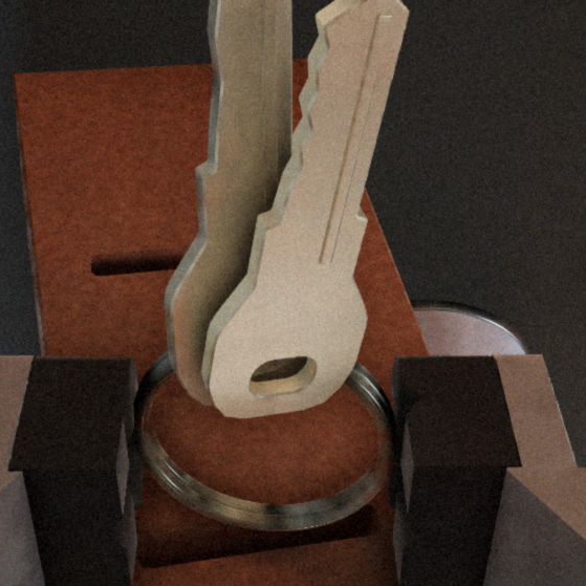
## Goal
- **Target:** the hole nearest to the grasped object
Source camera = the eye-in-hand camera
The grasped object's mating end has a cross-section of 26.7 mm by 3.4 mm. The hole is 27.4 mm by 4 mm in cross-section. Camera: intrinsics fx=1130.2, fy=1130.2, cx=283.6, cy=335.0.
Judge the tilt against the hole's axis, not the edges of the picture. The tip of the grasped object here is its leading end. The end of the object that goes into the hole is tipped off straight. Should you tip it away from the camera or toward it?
away
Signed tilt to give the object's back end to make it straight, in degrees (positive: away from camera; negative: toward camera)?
-9°
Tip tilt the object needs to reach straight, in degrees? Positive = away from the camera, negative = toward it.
+9°
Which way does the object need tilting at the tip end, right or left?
Left
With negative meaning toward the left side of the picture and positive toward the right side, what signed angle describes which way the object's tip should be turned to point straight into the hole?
-4°
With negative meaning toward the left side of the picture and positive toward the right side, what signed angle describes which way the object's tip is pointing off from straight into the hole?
+4°
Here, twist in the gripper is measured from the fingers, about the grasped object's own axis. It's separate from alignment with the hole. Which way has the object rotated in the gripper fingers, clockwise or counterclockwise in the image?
Clockwise
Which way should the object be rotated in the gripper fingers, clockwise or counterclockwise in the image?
Counterclockwise
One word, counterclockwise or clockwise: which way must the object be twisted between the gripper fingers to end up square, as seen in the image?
counterclockwise
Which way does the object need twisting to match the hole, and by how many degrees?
Counterclockwise, 20°
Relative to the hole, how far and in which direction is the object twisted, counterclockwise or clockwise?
It's twisted 20° clockwise.
